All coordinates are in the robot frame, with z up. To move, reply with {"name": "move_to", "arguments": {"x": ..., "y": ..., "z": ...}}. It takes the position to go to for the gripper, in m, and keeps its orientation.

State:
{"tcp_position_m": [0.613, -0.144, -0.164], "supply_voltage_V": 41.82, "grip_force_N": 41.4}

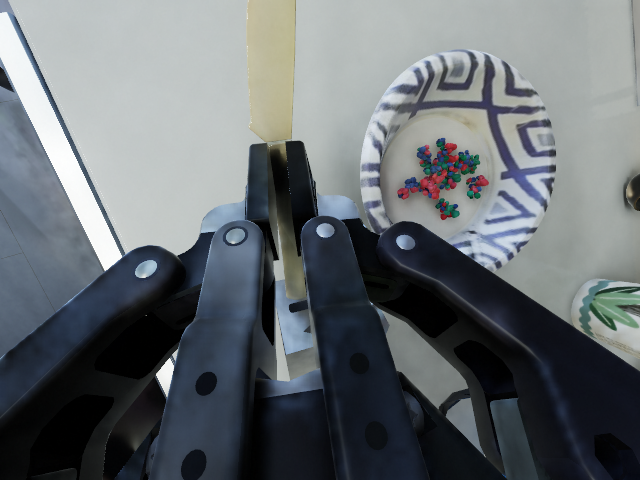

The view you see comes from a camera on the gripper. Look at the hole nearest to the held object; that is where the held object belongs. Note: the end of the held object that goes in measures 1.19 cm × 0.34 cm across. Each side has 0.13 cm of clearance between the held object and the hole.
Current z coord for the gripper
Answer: -0.164
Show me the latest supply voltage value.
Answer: 41.82 V
